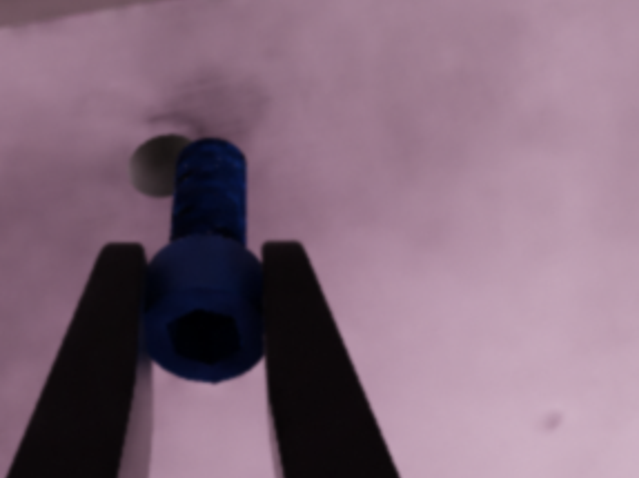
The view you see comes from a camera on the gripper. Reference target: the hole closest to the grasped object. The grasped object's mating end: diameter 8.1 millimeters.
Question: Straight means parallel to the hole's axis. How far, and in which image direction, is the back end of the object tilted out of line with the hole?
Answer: 15° to the left
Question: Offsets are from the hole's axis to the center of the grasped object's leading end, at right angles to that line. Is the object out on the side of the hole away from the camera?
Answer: No
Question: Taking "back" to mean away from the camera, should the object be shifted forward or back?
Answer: back
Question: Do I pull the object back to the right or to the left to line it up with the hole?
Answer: left
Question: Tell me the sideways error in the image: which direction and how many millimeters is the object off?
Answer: Right, 5.1 mm
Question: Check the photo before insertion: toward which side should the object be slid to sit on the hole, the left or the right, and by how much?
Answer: The left, 5.1 mm
